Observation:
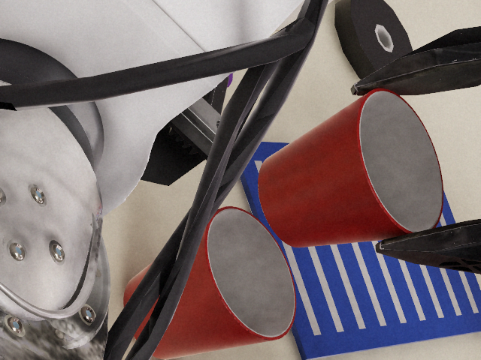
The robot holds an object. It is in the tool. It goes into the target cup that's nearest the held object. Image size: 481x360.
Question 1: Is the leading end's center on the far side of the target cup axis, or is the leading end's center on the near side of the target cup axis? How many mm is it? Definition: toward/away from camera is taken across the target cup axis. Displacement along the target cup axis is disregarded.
near side, 5.1 mm
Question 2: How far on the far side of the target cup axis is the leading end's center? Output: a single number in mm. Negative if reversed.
-5.1
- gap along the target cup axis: 29.6 mm
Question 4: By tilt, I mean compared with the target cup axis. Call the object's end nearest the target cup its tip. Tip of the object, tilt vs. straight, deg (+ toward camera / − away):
-3°
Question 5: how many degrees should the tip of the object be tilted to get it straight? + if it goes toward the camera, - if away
+3°
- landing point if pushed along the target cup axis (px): (224, 231)
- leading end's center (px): (286, 201)
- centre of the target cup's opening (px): (252, 272)
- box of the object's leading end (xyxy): [256, 154, 315, 248]
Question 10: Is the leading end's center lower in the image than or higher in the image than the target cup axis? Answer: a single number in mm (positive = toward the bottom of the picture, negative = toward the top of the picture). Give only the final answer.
-18.3
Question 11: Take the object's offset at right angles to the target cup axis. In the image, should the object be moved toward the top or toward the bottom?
Bottom
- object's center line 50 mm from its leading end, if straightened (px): (399, 147)
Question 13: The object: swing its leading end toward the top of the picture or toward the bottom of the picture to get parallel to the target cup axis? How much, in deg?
down, 6 deg
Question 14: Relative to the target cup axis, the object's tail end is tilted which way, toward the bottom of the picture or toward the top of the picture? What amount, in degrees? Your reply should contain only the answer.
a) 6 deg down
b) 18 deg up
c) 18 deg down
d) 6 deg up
a
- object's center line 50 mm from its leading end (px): (402, 161)
